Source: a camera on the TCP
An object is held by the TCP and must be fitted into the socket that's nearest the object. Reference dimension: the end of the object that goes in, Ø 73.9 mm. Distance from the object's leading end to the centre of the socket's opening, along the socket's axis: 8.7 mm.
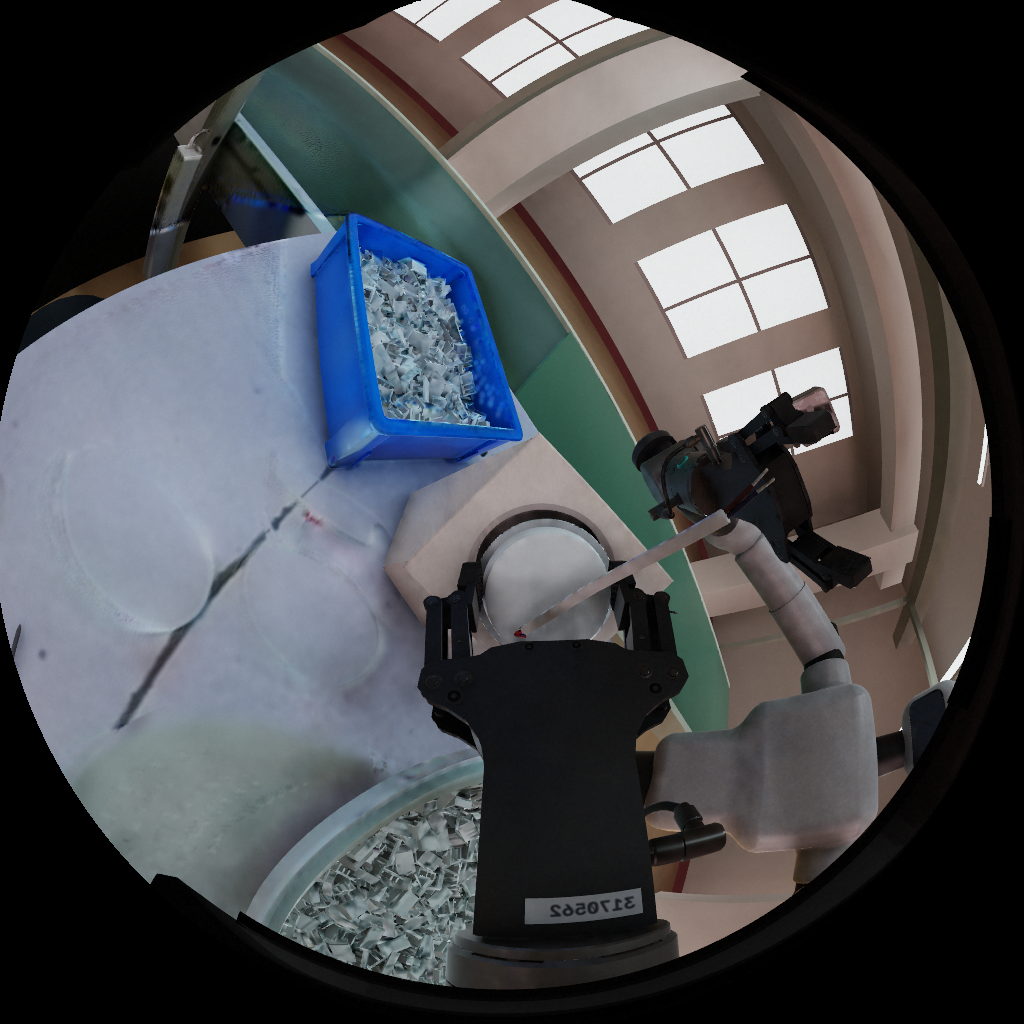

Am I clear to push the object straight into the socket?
Not yet. Swing the object's tail end 3.5° to the left and 10.3° further from the camera, pivoting on its leading end. Move the object 1.5 mm to the left and 3.2 mm nearer to the camera. Then guide it straight in.
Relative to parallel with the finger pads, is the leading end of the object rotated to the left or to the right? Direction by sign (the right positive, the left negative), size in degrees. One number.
-1.3
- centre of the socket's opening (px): [541, 579]
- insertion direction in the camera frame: [0.05, -0.11, 0.99]
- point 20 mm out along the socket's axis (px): [542, 591]
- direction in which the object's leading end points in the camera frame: [0.01, 0.08, 1.00]
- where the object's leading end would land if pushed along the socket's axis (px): [544, 584]
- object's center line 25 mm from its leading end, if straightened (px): [547, 607]
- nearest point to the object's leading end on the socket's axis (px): [541, 584]
